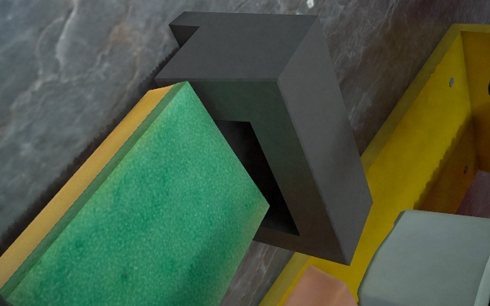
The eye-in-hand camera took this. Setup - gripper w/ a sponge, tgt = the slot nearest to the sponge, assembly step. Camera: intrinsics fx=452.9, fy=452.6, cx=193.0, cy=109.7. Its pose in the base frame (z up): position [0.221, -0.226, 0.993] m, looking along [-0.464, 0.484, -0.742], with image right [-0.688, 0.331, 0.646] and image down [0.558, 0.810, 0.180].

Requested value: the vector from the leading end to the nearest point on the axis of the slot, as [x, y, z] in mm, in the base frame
[-4.2, 21.1, 9.7]

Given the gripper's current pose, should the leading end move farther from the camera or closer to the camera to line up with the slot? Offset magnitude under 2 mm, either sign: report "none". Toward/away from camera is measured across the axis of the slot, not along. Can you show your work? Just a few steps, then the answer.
Leading end at (212, 149), slot at (253, 180)
Gap along the axis ≈ 3.4 mm
Pushed straight in, it lands at (216, 143)
Its miss has a component of 11.9 px closer to the camera
Scale that way ≈ 1.24 px/mm
Offset = 11.9 / 1.24 = 9.6 mm
=> Farther

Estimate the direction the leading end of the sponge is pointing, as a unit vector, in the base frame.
[-0.97, -0.08, -0.24]

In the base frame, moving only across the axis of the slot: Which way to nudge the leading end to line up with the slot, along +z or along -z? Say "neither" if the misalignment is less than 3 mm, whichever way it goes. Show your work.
Move right ≈ 21.5 mm, along [-0.22, 0.64, 0.74]
Move farther from the camera ≈ 9.7 mm, along [0.06, 0.77, -0.64]
z: 21.5 × 0.74 + 9.7 × -0.64 = 9.7 mm
=> +z

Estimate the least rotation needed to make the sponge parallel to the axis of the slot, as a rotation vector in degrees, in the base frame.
[0, 2, 1]

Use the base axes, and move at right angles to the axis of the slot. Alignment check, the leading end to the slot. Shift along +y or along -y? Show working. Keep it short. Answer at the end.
Move right ≈ 21.5 mm, along [-0.22, 0.64, 0.74]
Move farther from the camera ≈ 9.7 mm, along [0.06, 0.77, -0.64]
y: 21.5 × 0.64 + 9.7 × 0.77 = 21.2 mm
=> +y

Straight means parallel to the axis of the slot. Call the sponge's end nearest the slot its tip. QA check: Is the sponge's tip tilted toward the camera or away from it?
The tip is tilted 2° away from the camera.

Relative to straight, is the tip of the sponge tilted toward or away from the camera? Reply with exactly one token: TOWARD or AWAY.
AWAY

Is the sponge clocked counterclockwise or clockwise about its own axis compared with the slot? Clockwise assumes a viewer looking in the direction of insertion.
Counterclockwise

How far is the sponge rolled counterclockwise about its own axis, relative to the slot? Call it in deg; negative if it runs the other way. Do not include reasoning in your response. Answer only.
10
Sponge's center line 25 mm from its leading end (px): (181, 194)
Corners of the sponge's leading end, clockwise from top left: (149, 88), (187, 80), (270, 205), (231, 203)
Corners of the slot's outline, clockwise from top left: (198, 118), (249, 121), (301, 236), (255, 225)
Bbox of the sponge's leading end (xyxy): [149, 80, 270, 205]
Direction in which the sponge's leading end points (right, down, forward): [0.49, -0.65, 0.59]
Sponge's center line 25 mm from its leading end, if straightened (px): (180, 195)
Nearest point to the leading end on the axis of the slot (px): (249, 186)
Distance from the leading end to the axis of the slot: 23.6 mm
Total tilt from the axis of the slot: 2 deg
